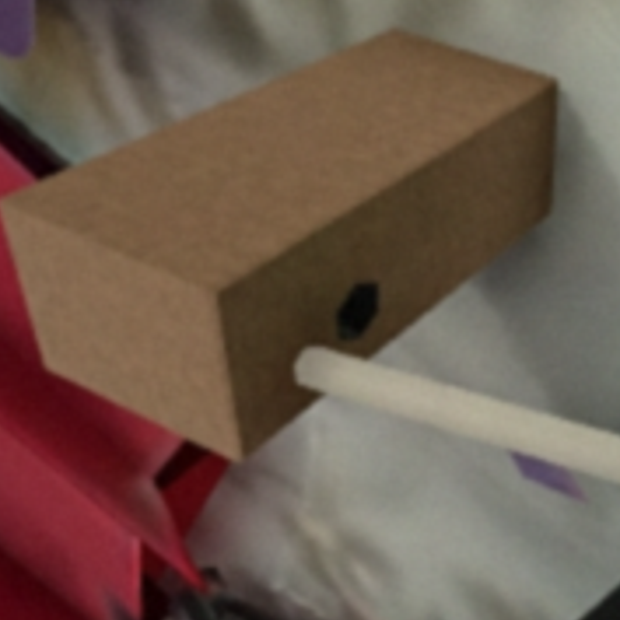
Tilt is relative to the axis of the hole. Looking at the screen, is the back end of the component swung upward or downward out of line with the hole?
upward

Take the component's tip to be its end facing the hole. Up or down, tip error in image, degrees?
Down 6.0°

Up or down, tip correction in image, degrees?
Up 6.0°

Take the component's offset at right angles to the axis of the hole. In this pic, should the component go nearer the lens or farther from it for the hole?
Farther

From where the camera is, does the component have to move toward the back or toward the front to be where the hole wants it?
back

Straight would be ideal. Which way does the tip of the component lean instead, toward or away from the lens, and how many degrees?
Toward the lens, 2.2°

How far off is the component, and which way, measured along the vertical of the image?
7.0 mm toward the bottom
